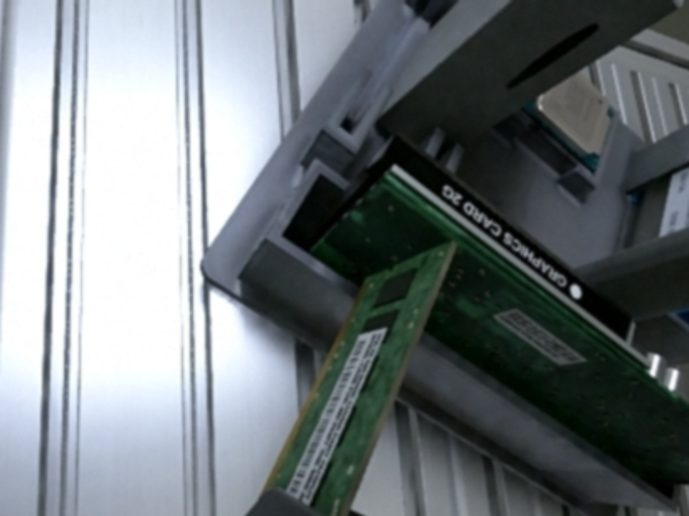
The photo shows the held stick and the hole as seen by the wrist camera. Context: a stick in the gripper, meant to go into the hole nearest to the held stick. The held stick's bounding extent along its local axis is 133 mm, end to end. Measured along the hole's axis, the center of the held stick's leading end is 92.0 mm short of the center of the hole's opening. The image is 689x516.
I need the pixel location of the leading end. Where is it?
[406, 263]
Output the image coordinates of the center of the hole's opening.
[547, 59]
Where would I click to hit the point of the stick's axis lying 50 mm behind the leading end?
[313, 467]
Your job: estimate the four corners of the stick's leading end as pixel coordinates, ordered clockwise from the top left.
[366, 277], [453, 240], [457, 244], [370, 281]
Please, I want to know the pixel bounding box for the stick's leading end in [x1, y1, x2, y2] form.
[366, 240, 457, 281]
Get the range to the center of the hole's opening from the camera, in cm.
18.1 cm
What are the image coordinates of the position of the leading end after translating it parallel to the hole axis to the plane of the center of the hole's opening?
[517, 28]
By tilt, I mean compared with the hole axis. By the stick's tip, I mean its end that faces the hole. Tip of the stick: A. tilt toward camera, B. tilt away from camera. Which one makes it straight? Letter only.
A
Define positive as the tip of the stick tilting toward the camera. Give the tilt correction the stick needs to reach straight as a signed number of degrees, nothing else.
1.8
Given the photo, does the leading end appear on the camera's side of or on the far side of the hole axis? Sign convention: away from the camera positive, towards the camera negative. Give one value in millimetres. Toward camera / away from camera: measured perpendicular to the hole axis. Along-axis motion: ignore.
-6
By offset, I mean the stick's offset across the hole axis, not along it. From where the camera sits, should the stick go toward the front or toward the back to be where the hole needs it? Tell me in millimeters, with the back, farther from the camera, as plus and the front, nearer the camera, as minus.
+6 mm
